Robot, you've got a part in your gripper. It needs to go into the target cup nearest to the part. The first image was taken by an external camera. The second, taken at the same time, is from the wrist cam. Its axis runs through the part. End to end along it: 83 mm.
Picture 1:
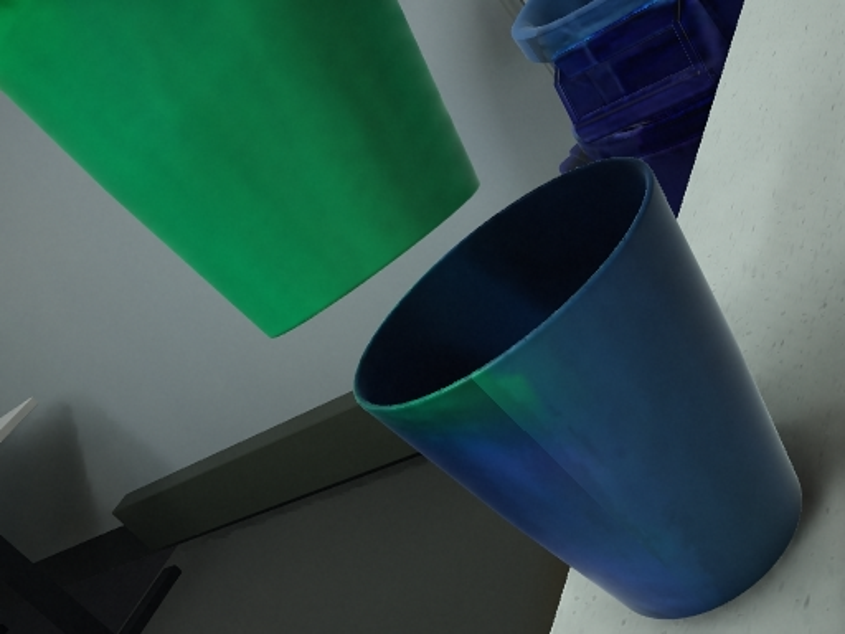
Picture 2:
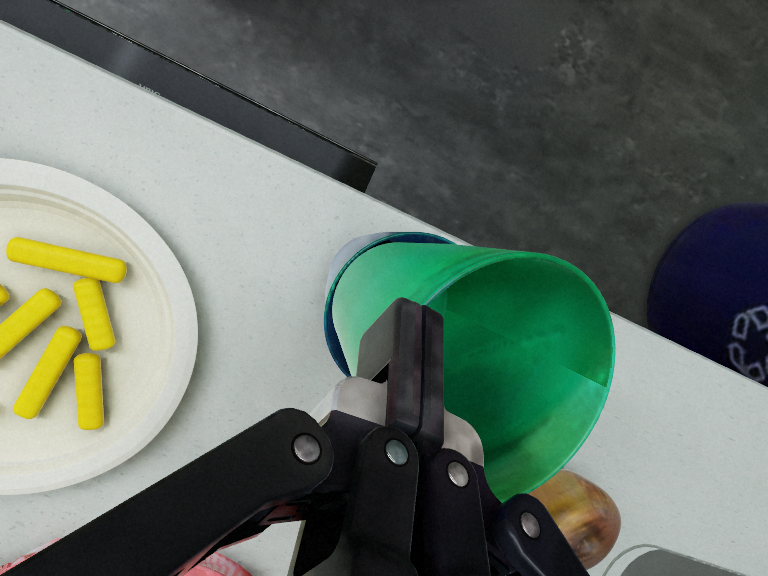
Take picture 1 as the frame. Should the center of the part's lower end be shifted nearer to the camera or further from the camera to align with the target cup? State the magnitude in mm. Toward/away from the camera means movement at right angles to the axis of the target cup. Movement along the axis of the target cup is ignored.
Further, 11 mm

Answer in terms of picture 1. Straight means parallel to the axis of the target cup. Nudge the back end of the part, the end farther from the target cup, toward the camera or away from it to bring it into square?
Toward the camera

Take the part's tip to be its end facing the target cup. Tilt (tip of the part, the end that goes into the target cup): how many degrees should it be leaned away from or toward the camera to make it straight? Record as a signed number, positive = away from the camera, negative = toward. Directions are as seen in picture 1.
8.6°

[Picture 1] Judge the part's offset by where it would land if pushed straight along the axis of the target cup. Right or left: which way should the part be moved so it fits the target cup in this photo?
right

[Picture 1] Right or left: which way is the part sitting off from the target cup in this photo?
left

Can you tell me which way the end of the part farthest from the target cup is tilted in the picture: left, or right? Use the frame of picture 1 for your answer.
Right

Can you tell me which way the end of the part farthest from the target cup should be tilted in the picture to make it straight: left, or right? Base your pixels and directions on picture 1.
Left

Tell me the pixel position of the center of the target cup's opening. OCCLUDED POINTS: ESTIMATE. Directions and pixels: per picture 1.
(493, 276)

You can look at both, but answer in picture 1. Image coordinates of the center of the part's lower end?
(375, 260)

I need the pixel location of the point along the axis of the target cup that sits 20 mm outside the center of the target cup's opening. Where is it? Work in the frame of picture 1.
(435, 205)

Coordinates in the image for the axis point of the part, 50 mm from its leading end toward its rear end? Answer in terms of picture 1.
(219, 47)

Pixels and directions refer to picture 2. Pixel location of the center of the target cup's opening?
(410, 317)

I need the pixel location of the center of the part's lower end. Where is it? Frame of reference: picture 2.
(391, 303)

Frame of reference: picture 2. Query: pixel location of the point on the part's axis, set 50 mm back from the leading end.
(451, 347)

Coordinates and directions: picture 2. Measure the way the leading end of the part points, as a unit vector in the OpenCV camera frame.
[-0.38, -0.27, 0.88]

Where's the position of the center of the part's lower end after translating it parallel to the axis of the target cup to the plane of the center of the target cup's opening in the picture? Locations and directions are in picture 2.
(379, 290)

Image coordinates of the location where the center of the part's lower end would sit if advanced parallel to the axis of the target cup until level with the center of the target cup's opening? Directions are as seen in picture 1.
(443, 339)
